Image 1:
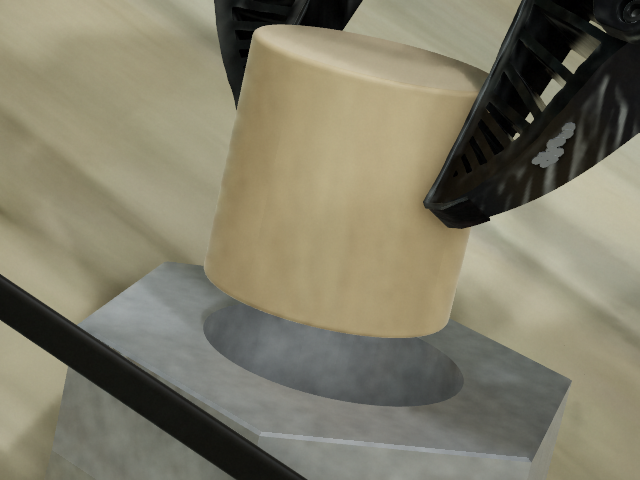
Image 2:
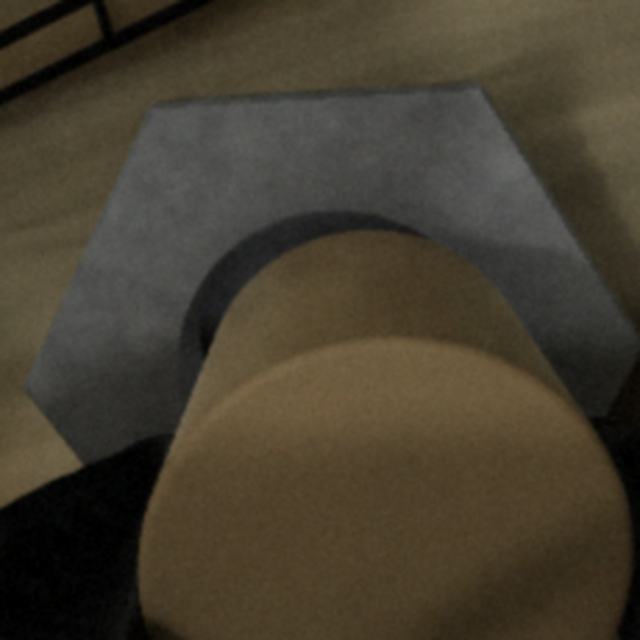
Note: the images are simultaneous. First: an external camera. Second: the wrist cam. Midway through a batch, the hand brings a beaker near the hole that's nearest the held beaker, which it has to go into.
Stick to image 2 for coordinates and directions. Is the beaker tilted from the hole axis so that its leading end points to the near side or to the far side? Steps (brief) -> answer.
If it were straight, the beaker would be seen about 21° from end-on
It's seen about 23° from end-on
Its tail end leans 23 - 21 = 2° to the far side, so its leading end points to the near side
Final answer: near side
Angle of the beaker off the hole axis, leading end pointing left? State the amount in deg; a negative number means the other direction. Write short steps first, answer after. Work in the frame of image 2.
Leading end at (369, 385)
50 mm back along its center line: (387, 543)
If it were straight, that would be at (377, 533)
The difference has a component of 10.2 px right
At about 8.1 px/mm, that's 10.2 / 8.1 = 1.3 mm
Its tail end leans asin(1.3 / 50) = 1° that way, so its leading end points left
Final answer: 1
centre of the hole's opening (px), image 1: (333, 351)
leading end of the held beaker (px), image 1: (325, 294)
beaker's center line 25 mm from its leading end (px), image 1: (349, 191)
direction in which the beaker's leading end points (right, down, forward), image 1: [-0.21, 0.95, 0.24]
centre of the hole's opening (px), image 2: (337, 367)
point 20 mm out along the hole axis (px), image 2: (335, 407)
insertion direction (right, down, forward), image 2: [-0.04, -0.18, 0.98]
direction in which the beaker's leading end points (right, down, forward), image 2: [-0.07, -0.20, 0.98]
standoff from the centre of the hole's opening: 11.9 mm
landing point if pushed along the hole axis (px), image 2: (368, 363)
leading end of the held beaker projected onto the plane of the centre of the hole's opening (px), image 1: (314, 342)
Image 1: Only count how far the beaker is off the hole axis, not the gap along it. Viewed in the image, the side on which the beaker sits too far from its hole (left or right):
Left
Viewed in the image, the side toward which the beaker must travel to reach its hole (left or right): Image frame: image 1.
Right
